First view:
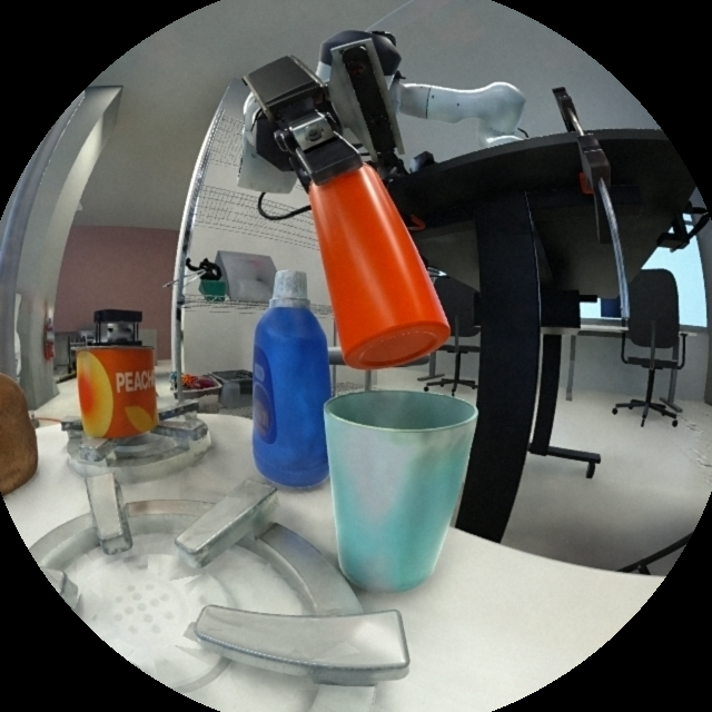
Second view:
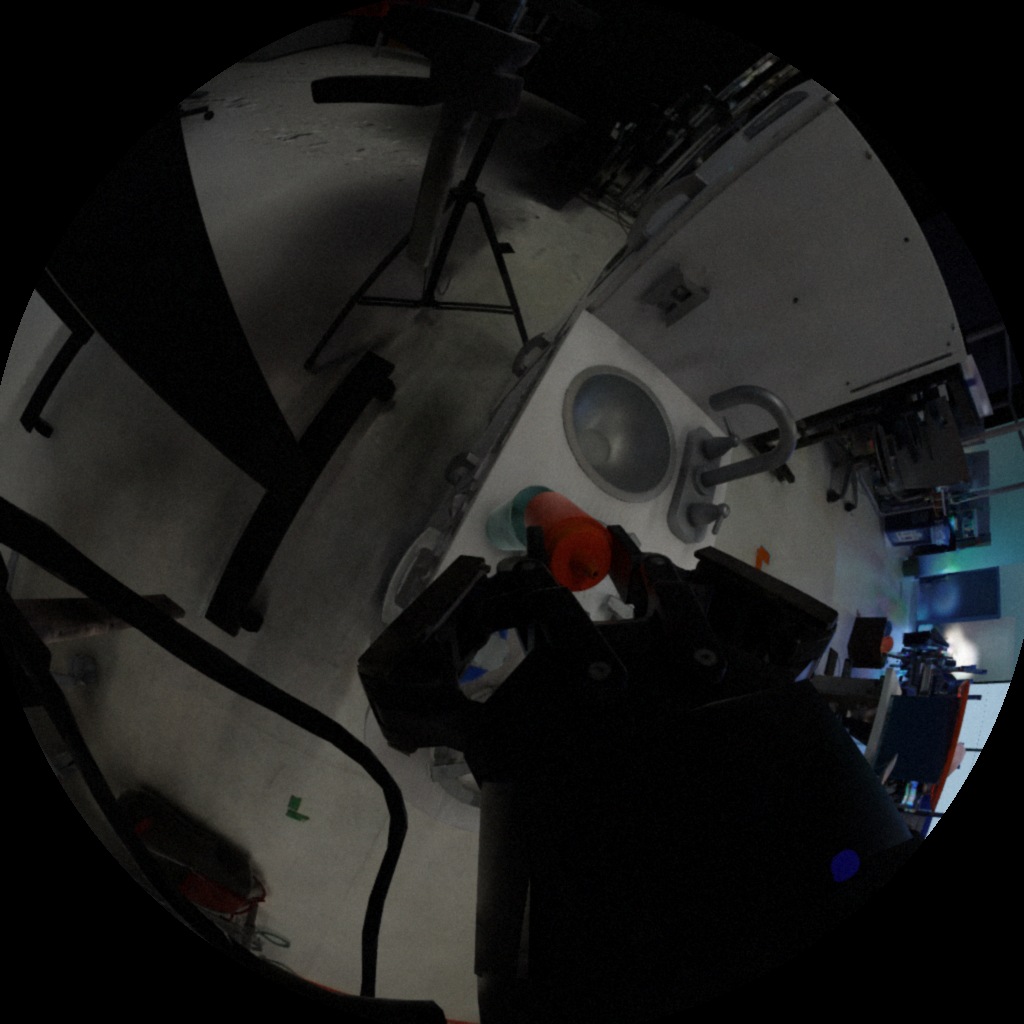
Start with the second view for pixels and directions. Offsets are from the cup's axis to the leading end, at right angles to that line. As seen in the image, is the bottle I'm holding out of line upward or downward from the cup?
downward

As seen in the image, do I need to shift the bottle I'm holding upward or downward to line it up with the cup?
upward

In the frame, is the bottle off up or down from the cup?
down

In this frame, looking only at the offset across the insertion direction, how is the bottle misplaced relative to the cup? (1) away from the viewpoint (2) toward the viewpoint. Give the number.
2

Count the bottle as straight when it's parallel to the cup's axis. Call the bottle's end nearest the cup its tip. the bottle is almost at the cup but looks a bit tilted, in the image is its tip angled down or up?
its tip is angled up.

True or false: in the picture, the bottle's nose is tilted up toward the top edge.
True

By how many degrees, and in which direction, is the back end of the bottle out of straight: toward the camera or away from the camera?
24°, toward the camera
